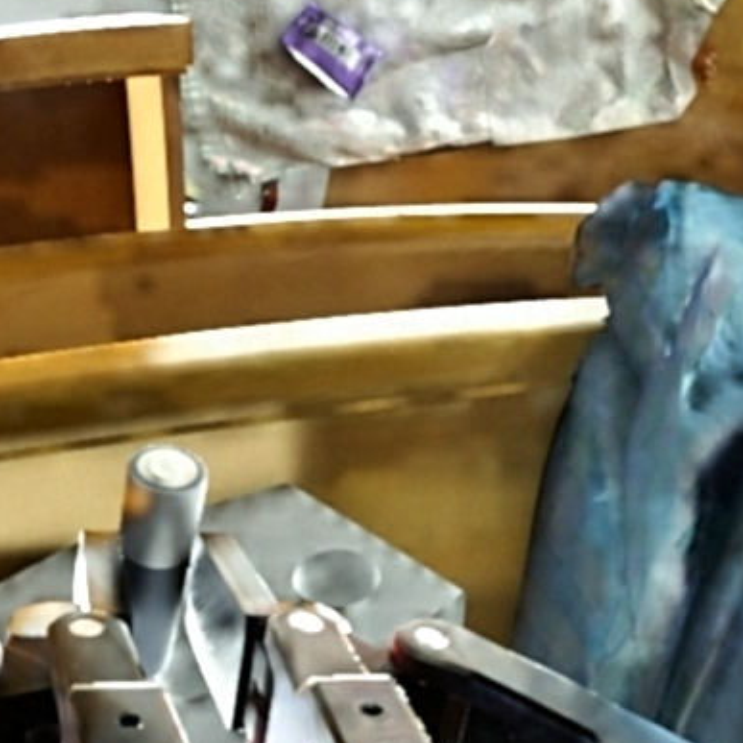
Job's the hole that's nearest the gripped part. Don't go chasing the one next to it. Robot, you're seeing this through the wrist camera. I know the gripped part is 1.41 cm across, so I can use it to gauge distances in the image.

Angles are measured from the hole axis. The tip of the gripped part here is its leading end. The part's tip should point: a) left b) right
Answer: b

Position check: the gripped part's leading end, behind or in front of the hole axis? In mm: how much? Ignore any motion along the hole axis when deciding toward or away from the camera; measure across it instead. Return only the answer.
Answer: behind, 2.3 mm

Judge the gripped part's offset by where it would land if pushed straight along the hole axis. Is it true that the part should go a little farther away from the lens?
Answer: No

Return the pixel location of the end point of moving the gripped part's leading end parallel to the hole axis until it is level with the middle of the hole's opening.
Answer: (139, 668)

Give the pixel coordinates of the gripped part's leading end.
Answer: (136, 655)

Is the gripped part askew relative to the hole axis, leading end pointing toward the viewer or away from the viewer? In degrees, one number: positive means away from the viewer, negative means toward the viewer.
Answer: 6

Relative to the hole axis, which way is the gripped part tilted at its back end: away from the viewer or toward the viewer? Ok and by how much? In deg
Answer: toward, 6°

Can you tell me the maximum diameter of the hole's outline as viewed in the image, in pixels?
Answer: 95 px

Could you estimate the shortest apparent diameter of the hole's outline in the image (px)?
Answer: 67 px

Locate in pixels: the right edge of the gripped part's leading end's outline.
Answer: (168, 654)

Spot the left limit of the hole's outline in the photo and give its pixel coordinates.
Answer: (153, 673)

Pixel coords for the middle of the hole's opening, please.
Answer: (199, 663)

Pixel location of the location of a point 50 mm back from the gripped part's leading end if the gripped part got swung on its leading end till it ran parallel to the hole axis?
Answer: (86, 456)

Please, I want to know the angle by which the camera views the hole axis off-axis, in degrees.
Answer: 45°
